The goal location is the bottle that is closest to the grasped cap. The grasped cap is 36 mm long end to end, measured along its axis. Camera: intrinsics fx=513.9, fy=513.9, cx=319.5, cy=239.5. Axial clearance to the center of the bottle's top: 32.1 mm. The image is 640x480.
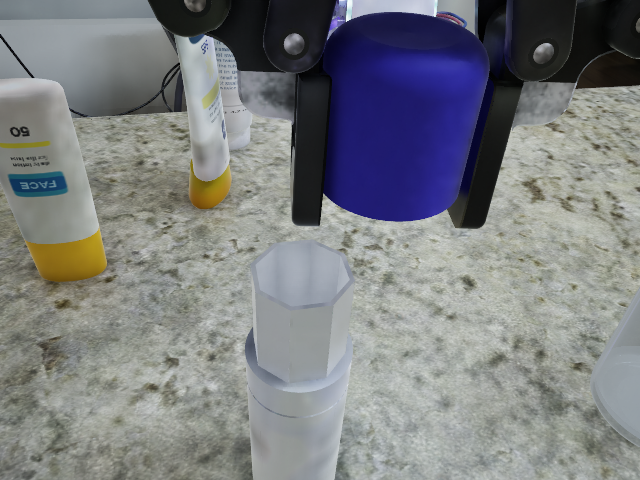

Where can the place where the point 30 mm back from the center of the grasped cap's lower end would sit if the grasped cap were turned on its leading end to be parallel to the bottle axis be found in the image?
[406, 57]
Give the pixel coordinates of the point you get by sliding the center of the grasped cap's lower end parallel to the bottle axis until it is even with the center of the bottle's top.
[371, 270]
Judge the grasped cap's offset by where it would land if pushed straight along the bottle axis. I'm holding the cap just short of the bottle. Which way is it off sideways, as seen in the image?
Right.
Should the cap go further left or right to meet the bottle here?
left
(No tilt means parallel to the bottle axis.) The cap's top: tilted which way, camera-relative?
Toward the camera.
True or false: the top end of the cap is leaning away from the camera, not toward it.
False
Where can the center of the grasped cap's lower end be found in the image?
[386, 176]
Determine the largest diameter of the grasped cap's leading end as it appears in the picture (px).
144 px
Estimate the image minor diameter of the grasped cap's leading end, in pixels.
79 px
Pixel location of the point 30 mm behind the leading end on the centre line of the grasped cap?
[405, 59]
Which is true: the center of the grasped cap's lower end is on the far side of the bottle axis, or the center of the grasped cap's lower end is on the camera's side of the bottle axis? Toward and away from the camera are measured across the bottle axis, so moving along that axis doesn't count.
far side
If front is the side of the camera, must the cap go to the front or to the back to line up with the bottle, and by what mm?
To the front, 4 mm.
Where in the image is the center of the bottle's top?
[301, 271]
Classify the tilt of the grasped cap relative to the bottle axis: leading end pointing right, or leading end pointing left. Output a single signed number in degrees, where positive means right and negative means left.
1
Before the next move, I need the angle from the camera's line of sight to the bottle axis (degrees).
47°
